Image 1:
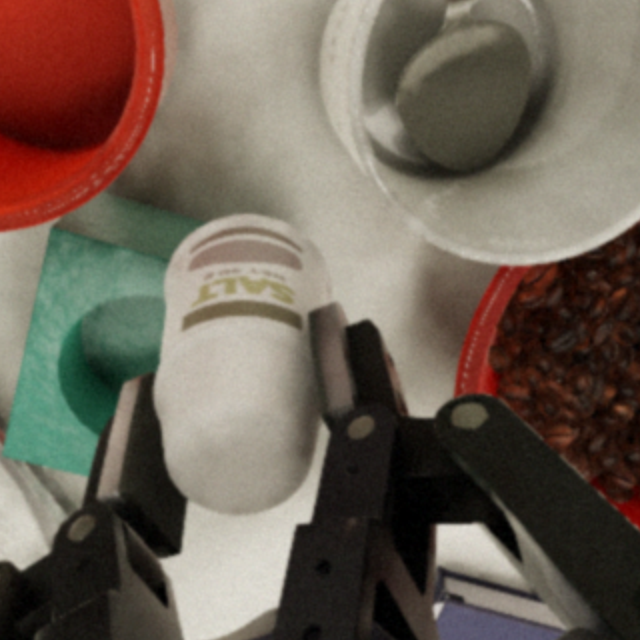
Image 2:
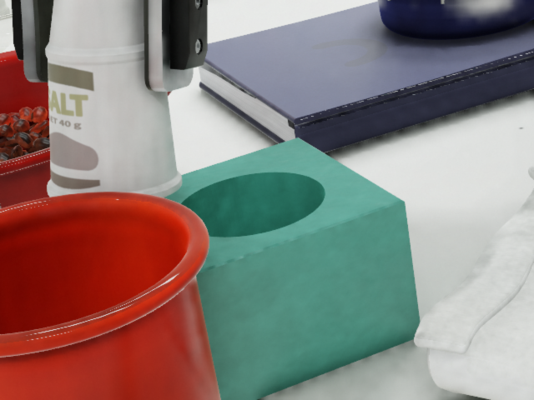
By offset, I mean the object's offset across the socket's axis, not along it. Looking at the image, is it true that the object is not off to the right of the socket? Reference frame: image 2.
Yes
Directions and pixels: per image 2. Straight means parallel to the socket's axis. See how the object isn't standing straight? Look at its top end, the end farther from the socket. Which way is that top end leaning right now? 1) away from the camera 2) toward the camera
1
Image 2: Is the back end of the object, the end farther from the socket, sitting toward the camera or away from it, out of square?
Away from it
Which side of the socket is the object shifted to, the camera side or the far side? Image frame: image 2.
The far side, 9.2 mm.
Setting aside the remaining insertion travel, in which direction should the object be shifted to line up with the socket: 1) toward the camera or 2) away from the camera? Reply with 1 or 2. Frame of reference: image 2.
1
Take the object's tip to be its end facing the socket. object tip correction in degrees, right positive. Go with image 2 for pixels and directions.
8
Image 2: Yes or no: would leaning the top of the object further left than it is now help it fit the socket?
yes
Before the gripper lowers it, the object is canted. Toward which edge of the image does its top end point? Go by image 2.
Right
